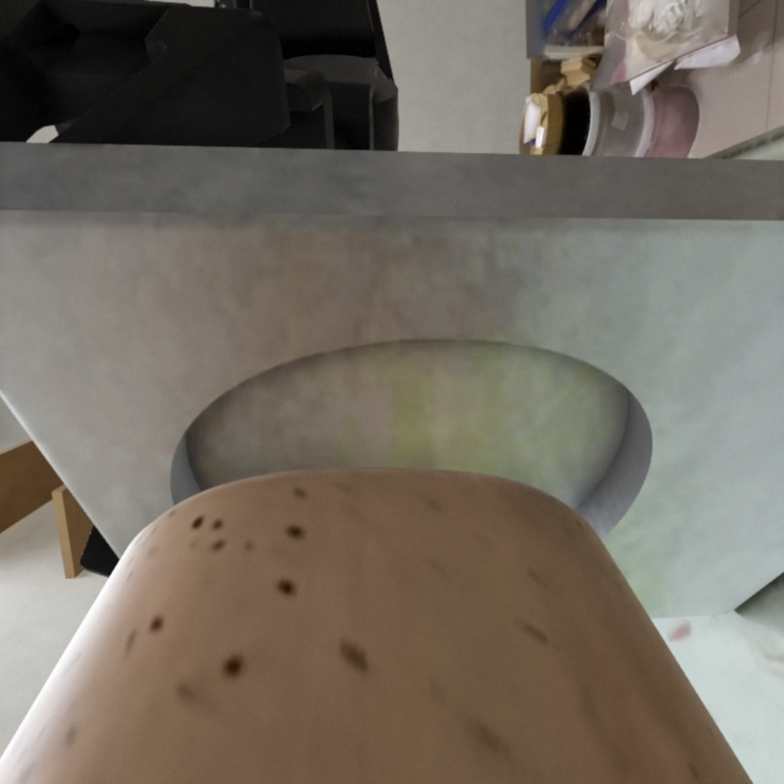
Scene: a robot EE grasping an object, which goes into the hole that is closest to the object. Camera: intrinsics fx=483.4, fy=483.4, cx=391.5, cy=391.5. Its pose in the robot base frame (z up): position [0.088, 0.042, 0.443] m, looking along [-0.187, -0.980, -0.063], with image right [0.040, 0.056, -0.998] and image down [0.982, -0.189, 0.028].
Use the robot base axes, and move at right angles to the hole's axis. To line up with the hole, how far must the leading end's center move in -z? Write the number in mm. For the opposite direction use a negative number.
9
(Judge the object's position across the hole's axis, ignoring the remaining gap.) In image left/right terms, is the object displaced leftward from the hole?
Yes
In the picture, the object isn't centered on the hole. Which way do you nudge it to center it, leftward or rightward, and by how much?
Rightward, 9 mm
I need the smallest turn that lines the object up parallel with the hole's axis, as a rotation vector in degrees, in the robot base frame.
[-1, 1, -2]
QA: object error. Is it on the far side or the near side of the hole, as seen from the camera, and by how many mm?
Far side, 3 mm
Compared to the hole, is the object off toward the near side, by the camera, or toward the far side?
Toward the far side, 3 mm.
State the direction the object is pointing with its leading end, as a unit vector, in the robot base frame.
[-0.80, -0.59, -0.02]
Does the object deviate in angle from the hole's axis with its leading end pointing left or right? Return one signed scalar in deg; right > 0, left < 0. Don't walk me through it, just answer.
1
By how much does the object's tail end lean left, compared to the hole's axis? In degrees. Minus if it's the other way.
1
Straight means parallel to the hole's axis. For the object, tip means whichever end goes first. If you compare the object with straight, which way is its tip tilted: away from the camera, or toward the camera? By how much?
Away from the camera, 2 degrees
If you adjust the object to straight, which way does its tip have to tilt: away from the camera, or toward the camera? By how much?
Toward the camera, 2 degrees
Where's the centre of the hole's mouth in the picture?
(413, 517)
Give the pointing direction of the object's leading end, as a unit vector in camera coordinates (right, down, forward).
[-0.05, -0.68, 0.73]
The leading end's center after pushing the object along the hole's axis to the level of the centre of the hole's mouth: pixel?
(367, 529)
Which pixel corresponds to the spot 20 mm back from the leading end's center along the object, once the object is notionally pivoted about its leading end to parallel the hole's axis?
(373, 736)
